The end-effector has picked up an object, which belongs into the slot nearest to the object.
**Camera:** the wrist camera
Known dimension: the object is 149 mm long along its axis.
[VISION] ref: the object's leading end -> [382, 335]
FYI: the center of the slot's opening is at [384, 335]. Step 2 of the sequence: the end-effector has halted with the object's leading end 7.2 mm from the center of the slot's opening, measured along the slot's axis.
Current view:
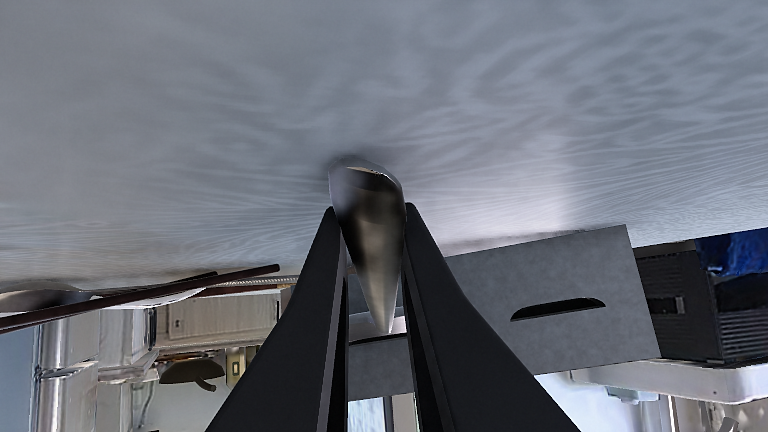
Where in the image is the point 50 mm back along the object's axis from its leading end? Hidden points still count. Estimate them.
[380, 315]

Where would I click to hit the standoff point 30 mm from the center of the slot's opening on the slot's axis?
[370, 341]

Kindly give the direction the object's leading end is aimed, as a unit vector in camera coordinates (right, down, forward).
[0.02, 0.38, 0.93]

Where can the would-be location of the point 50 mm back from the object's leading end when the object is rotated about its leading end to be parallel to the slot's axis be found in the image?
[356, 347]

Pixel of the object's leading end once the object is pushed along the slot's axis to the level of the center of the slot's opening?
[385, 334]

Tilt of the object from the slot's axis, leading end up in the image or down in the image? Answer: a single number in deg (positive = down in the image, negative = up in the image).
13

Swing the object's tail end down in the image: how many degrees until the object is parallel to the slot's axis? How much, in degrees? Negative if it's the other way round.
13

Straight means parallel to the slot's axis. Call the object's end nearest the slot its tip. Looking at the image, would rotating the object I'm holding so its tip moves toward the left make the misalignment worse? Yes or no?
Yes

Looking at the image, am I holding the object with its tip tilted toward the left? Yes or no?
Yes

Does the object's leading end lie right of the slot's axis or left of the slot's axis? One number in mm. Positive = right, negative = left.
1

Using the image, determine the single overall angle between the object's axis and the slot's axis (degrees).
16 degrees
